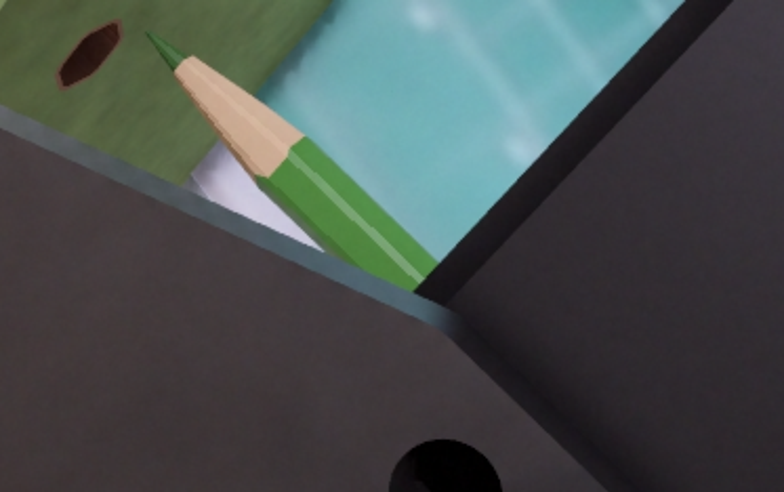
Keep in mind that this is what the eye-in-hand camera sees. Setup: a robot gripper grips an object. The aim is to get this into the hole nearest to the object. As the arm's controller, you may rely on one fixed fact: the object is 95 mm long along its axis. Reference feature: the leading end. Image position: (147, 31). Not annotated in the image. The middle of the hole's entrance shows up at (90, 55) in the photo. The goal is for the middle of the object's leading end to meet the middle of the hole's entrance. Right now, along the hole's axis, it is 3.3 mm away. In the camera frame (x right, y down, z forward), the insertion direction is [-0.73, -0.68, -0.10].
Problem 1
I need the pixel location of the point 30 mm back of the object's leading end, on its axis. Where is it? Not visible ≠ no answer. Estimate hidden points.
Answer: (351, 227)

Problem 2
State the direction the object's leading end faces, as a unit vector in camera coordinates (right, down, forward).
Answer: [-0.72, -0.69, -0.08]

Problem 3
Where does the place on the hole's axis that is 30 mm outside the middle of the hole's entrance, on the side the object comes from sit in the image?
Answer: (296, 246)

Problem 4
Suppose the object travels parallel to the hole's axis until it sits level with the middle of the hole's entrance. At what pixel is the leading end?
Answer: (123, 9)

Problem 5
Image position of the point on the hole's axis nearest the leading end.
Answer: (113, 76)

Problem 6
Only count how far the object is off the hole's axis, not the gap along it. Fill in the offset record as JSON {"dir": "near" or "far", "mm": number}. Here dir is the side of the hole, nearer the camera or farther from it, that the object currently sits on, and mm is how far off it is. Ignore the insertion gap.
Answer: {"dir": "near", "mm": 2.0}

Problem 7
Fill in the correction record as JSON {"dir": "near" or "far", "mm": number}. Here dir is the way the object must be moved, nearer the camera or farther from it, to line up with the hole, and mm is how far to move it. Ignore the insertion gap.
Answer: {"dir": "far", "mm": 2.0}

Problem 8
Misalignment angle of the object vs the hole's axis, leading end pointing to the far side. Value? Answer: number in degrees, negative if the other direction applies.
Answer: +1

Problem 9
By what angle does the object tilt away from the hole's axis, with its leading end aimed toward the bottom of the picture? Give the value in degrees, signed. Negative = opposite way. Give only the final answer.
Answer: -1

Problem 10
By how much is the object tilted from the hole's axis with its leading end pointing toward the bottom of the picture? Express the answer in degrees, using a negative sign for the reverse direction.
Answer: -1
